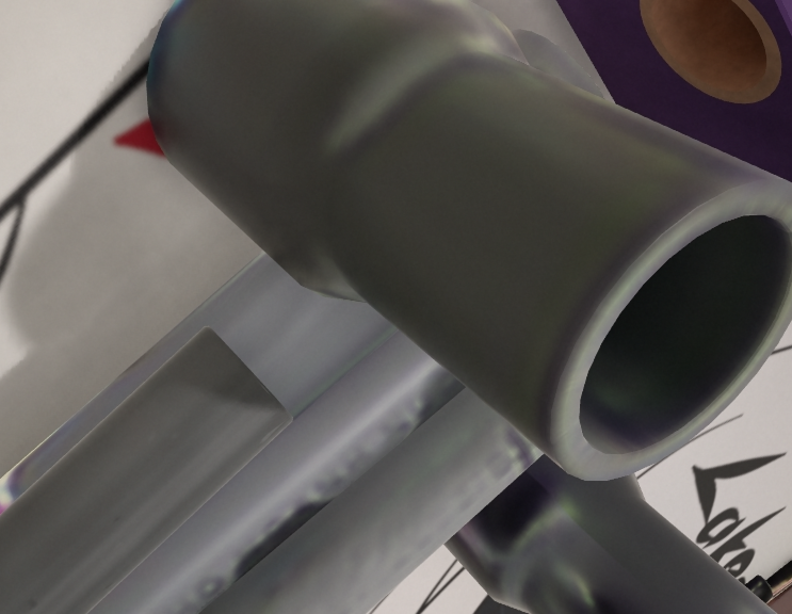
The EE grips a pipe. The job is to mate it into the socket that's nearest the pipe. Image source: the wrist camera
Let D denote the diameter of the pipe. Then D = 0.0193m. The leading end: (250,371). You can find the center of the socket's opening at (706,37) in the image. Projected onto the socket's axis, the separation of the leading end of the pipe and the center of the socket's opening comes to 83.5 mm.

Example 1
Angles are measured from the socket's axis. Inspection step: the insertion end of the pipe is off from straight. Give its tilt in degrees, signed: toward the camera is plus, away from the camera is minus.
-2°
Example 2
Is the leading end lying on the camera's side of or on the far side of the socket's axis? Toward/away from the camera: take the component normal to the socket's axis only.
far side
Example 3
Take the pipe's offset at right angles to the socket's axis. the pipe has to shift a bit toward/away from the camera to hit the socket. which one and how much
toward, 2.8 mm
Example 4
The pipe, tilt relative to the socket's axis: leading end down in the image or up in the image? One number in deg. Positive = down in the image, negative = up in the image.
-2
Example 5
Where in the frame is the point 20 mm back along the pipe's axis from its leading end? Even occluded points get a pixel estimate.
(151,463)
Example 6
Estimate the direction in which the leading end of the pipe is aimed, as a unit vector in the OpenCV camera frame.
[0.73, -0.68, 0.06]
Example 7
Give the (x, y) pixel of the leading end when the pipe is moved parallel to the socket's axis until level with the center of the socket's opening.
(665,10)
